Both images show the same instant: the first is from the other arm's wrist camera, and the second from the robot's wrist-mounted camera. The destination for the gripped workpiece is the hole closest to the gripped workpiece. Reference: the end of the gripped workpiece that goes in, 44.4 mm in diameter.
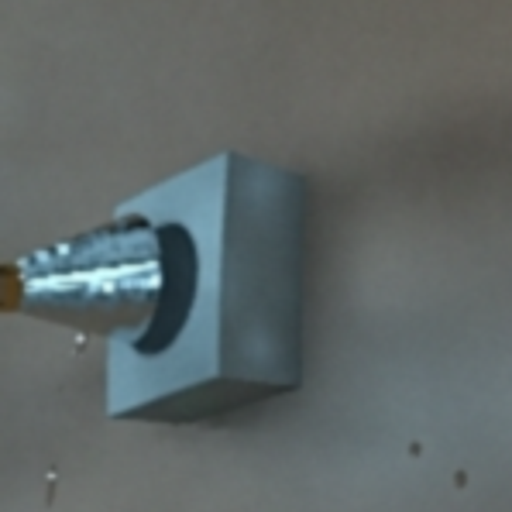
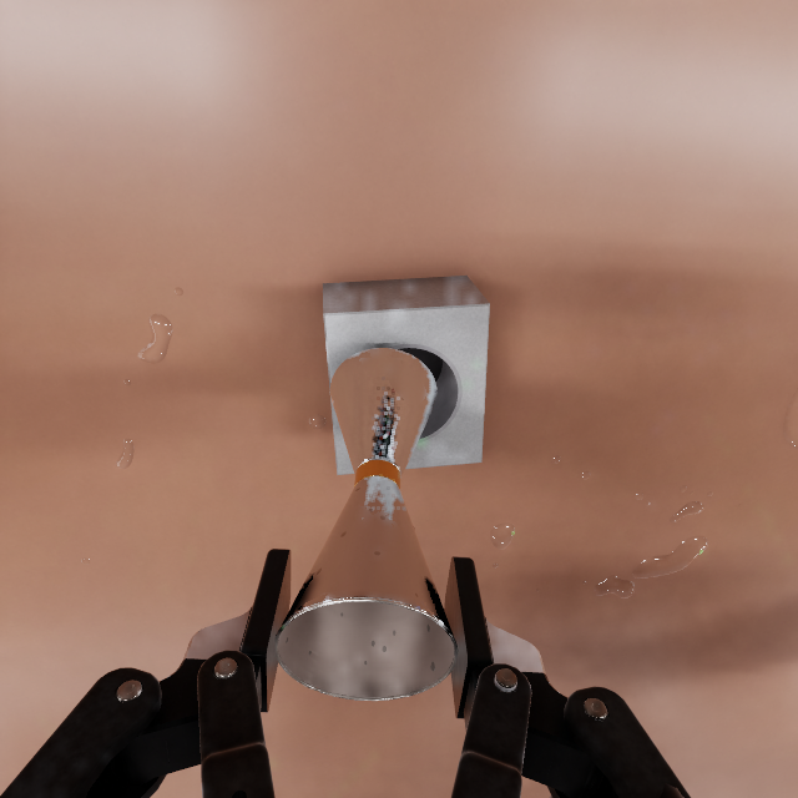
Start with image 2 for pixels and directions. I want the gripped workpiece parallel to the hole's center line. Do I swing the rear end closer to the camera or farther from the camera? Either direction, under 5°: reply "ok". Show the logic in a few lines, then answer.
Leading end at [383, 393]
50 mm back along its center line: [378, 476]
If it were straight, that would be at [397, 458]
The difference has a component of 14.5 px farther from the camera
At about 2.41 px/mm, that's 14.5 / 2.41 = 6.0 mm
Its rear end leans asin(6.0 / 50) = 7° that way, so its leading end points closer to the camera
Answer: closer

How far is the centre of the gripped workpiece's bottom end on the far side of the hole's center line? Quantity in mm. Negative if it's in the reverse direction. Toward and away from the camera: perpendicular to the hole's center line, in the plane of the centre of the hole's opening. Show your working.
Image 2: leading end at [383, 393], hole at [406, 396]
Image 1: leading end at [130, 277], hole at [159, 289]
Let g be the gap along the axis, d the offset away from image 2's camera, and s the offset to the right in image 2
s ≈ -9.0 mm
In image 2 it looks -4.2 mm out along the axis: 0.47 g + 0.88 d + 0.03 s = -4.2
In image 1 it looks 11.9 mm out along the axis: 0.8 g - 0.31 d - 0.51 s = 11.9
Solving: g = 6.1 mm, d = -7.7 mm
Answer: -7.7
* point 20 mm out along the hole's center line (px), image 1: [118, 281]
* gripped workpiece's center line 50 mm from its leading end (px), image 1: [14, 287]
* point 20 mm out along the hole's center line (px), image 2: [413, 419]
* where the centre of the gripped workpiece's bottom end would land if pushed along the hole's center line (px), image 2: [382, 386]
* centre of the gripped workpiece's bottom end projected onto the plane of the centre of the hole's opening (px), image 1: [143, 280]
